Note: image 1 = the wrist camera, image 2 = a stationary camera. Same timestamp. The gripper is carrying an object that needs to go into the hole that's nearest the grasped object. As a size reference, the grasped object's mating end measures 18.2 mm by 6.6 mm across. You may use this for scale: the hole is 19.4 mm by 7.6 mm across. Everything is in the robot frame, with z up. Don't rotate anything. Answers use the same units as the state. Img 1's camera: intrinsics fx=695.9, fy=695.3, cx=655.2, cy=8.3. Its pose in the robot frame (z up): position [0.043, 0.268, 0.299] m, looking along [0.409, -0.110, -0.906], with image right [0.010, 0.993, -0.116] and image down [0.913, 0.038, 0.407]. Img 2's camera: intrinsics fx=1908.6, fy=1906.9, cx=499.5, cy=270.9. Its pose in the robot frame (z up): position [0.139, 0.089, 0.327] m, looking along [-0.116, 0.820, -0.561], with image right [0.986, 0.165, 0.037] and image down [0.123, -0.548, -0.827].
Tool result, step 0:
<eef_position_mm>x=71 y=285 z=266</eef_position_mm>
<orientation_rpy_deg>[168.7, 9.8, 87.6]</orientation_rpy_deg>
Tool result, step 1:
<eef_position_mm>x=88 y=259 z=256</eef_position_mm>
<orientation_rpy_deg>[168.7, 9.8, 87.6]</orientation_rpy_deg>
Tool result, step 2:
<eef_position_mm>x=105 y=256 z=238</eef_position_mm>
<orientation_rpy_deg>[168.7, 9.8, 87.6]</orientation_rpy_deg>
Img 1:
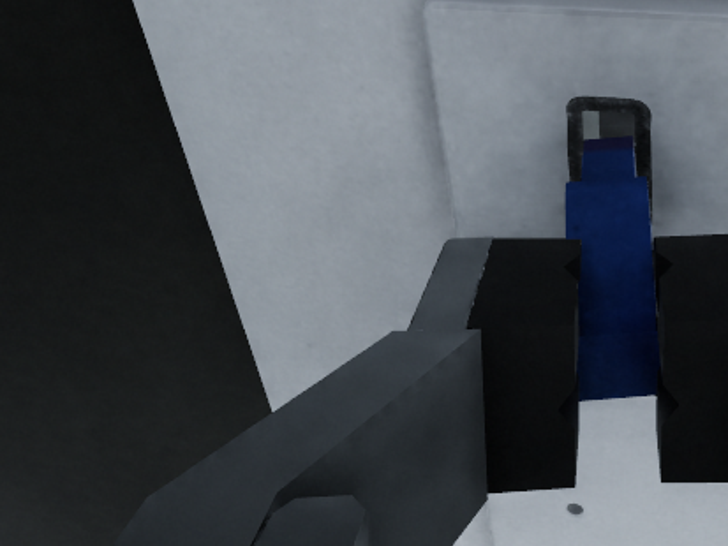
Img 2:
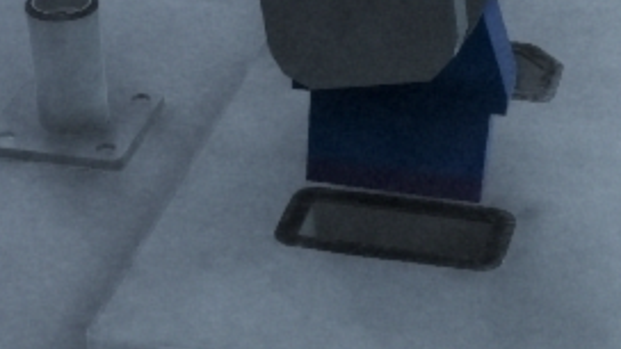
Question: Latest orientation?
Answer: [168.7, 9.8, 87.6]
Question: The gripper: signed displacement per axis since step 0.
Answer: x=34 y=-29 z=-28
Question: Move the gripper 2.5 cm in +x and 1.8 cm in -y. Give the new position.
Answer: x=130 y=238 z=238
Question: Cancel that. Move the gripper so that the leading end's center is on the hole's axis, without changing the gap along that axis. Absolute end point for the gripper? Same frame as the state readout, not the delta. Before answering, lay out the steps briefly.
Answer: Now at x=105 y=256 z=238
Move by x=0 y=-2 z=0
x: 105 + 0 = 105
y: 256 - 2 = 254
z: 238 + 0 = 238
Final answer: x=105 y=254 z=238
